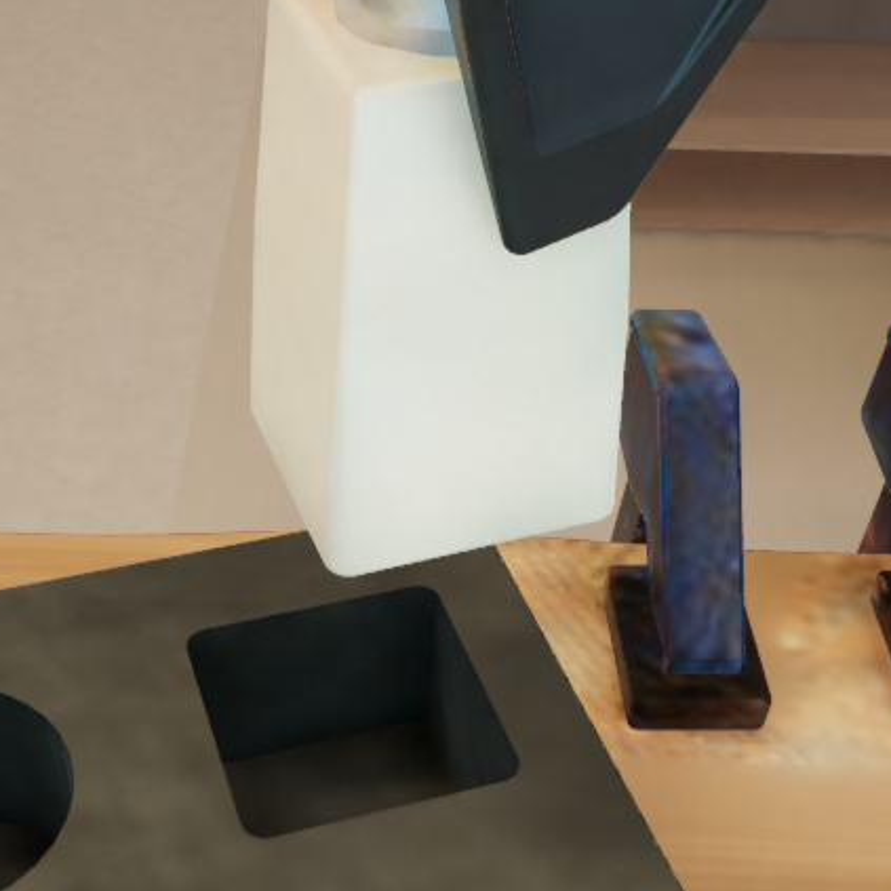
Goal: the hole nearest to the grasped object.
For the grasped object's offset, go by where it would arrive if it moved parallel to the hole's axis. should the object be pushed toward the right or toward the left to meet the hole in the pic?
toward the left

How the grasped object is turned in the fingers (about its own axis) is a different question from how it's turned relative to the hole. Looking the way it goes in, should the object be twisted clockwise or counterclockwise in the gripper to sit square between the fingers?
It should be twisted clockwise in the gripper.

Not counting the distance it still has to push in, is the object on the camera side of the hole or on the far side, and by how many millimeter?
On the far side, 7.7 mm.

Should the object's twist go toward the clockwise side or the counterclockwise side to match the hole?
clockwise
